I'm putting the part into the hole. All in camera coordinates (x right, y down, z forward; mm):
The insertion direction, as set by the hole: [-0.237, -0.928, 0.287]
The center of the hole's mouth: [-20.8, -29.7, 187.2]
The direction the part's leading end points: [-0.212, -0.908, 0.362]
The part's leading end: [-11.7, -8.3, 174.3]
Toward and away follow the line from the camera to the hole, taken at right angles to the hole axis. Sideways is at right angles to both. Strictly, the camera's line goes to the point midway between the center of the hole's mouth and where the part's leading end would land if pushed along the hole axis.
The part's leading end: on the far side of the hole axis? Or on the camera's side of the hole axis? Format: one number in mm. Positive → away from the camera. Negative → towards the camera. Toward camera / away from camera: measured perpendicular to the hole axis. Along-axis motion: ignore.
-6.0
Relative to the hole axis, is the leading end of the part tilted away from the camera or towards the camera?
Away
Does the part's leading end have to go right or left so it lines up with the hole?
Left
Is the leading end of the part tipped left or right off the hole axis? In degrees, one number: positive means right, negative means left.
1
